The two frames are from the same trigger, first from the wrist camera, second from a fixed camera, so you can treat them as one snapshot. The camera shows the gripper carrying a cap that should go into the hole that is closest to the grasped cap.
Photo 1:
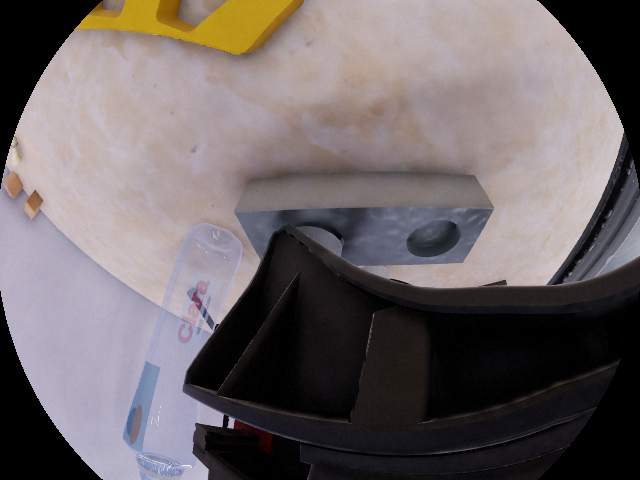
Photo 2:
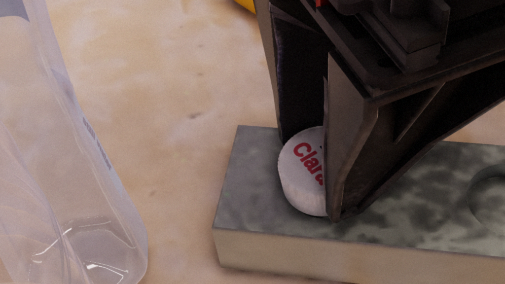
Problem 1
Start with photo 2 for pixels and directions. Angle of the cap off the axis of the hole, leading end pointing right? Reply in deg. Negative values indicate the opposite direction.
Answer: 6

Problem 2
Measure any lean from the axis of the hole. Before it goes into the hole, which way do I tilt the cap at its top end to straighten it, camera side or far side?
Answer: Far side
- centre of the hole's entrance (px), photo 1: [314, 242]
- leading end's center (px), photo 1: [312, 244]
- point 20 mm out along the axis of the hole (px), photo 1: [309, 275]
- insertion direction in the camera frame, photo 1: [0.08, -0.78, 0.62]
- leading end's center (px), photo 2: [324, 179]
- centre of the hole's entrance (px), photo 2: [325, 182]
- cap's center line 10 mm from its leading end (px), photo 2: [321, 163]
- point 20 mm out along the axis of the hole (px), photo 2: [324, 147]
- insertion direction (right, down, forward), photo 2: [0.09, 0.64, 0.76]
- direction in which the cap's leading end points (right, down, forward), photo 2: [0.19, 0.60, 0.77]
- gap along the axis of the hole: 2 mm
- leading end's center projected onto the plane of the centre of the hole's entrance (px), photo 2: [324, 182]
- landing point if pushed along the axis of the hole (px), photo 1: [313, 242]
